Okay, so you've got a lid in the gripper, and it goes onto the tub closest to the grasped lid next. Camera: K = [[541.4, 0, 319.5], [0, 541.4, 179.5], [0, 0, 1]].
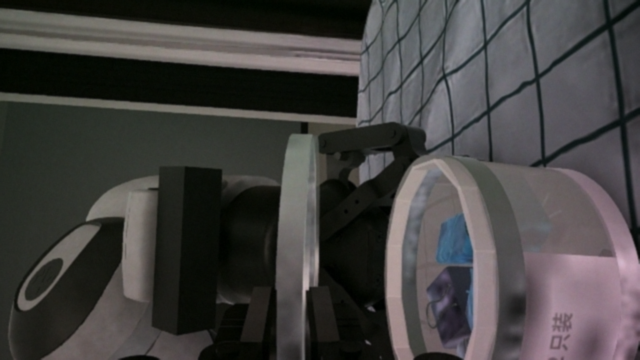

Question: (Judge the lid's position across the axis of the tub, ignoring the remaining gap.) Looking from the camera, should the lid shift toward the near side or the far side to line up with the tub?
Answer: Far side

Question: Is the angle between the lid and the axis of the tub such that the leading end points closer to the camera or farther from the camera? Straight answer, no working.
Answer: closer

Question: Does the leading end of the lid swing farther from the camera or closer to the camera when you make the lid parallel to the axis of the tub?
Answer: farther

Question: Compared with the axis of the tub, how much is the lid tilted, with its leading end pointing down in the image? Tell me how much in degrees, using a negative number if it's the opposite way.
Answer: 0
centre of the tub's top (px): (421, 275)
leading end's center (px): (314, 272)
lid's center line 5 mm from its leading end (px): (301, 271)
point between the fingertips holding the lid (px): (290, 328)
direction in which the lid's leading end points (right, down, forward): [1.00, 0.02, -0.03]
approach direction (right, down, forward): [0.98, 0.05, 0.17]
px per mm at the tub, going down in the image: 2.5
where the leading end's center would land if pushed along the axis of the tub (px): (428, 274)
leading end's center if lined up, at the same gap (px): (311, 273)
